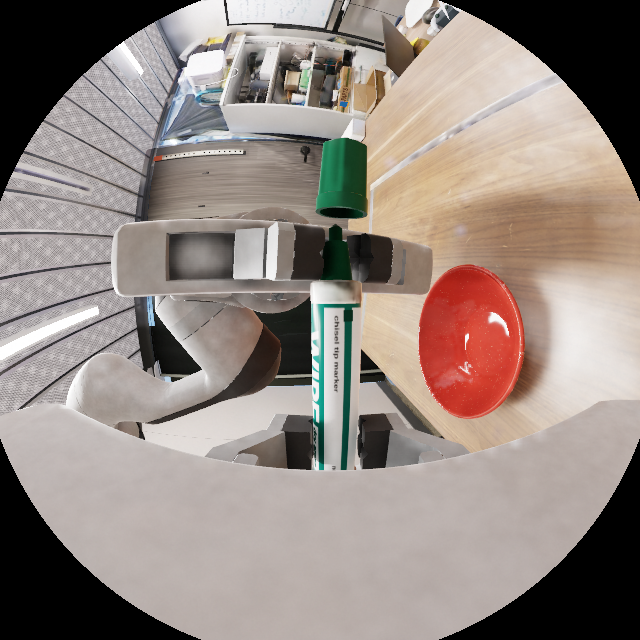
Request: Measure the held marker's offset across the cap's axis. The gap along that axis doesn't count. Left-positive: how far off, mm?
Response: 2 mm

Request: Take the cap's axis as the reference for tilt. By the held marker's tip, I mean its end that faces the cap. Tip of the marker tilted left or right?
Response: Left

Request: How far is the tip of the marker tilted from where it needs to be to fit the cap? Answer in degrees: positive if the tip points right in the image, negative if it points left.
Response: -4°

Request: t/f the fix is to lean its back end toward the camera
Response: false

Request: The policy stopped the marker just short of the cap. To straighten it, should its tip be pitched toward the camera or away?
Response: Its tip should be pitched toward the camera.
